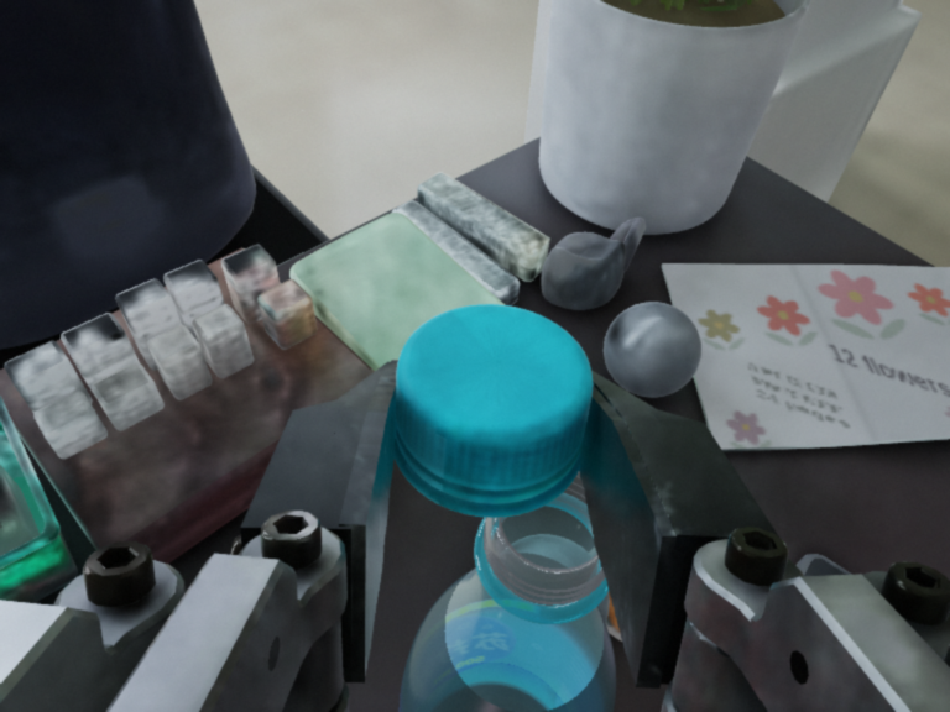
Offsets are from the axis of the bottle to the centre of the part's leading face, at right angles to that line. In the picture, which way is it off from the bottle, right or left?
left
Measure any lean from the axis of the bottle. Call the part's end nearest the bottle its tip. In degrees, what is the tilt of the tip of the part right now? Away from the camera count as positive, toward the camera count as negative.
-6°
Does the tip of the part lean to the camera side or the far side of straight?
It leans to the camera side, by 6°.
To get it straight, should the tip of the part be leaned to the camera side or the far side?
Lean it 6° to the far side.
